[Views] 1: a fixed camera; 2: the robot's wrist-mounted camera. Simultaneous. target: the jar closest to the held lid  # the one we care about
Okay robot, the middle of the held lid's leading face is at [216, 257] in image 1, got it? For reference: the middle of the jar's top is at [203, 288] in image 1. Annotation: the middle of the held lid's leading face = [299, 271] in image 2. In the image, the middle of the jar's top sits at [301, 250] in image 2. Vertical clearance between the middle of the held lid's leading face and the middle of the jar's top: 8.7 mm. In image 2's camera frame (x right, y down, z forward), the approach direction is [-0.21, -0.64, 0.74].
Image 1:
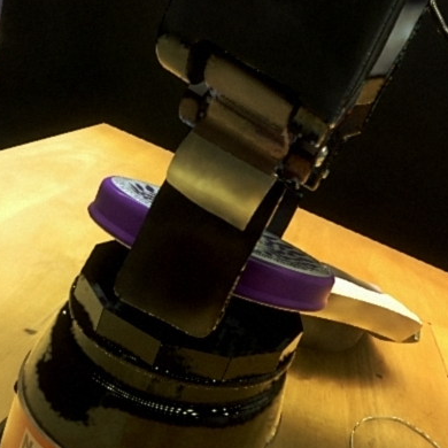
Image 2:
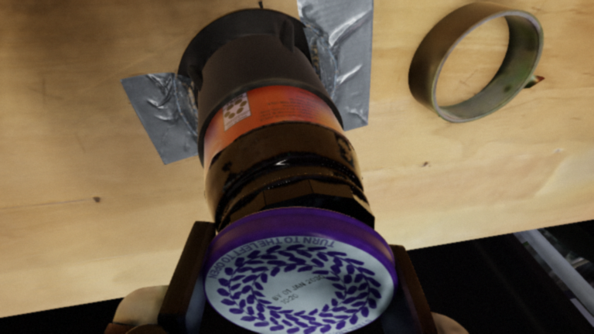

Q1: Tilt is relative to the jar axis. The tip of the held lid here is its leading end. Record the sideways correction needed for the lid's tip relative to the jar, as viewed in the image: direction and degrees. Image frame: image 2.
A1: Left, 13°

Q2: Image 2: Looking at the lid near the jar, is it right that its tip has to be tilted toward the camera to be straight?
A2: Yes

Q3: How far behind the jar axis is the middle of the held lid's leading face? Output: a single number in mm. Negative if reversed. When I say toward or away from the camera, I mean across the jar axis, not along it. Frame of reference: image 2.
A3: -0.5

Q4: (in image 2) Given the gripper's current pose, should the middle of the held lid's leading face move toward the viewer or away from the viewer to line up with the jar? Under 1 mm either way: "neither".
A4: neither
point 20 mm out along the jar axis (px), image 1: [228, 225]
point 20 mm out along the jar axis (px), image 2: [314, 300]
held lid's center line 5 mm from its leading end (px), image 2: [299, 284]
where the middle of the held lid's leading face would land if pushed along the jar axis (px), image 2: [294, 251]
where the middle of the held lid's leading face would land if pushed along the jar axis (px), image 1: [205, 283]
